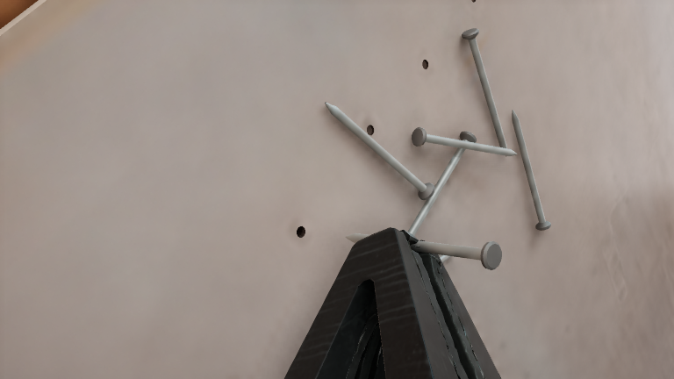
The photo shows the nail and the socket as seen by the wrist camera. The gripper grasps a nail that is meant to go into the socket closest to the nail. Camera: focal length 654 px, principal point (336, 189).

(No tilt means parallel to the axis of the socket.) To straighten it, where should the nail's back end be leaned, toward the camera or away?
It should be leaned away from the camera.

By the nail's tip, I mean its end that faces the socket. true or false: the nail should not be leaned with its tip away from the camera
true

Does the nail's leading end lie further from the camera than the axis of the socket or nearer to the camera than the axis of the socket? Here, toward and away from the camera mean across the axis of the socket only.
further
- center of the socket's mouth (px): (301, 231)
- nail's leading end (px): (346, 236)
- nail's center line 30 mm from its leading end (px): (455, 250)
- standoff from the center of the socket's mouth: 7.1 mm
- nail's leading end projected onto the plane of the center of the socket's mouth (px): (323, 234)
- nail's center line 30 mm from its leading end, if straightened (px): (464, 250)
